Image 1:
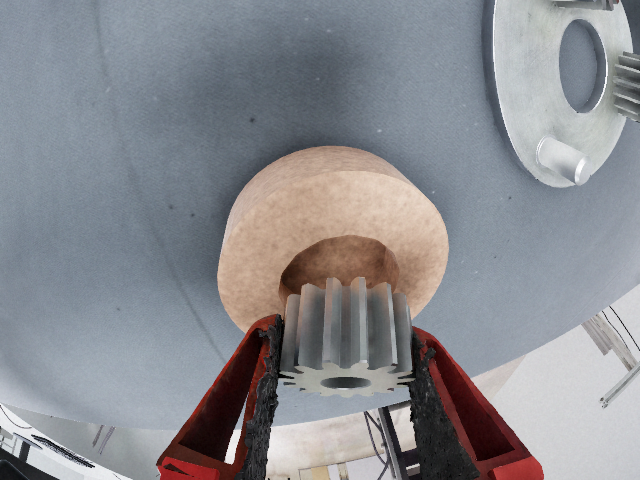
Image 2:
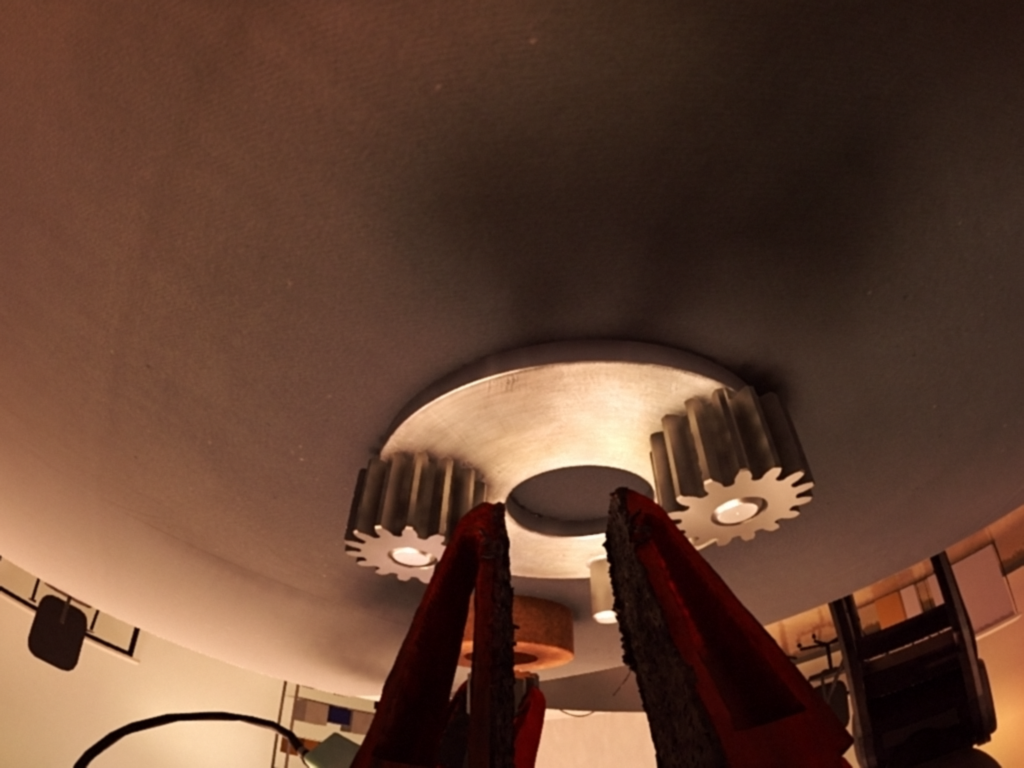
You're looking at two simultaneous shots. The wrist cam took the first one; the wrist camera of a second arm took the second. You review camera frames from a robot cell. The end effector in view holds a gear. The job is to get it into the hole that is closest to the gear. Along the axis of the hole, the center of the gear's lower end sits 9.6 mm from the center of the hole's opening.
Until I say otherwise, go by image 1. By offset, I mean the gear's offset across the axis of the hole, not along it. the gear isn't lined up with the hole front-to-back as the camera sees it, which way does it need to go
forward, toward the camera
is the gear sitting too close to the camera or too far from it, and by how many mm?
too far from the camera, 2.4 mm
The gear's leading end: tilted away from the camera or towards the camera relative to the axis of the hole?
Towards
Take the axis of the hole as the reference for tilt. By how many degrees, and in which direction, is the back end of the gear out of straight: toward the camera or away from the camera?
10.1°, away from the camera
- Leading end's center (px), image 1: (347, 311)
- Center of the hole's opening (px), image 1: (340, 287)
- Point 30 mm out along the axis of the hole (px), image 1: (362, 356)
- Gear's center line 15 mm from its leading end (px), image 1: (346, 352)
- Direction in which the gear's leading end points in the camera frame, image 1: [0.06, -0.73, 0.68]
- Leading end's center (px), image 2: (503, 674)
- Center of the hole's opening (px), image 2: (501, 658)
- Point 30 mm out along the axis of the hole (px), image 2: (499, 706)
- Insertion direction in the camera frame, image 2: [0.02, -0.73, 0.68]
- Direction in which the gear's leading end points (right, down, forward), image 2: [0.02, -0.91, 0.42]
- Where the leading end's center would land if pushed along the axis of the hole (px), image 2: (503, 659)
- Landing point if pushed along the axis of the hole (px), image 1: (341, 292)
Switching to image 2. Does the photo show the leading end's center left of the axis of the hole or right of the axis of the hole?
Right
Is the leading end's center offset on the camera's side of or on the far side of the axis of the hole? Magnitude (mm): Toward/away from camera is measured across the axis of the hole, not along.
1.6 mm to the far side
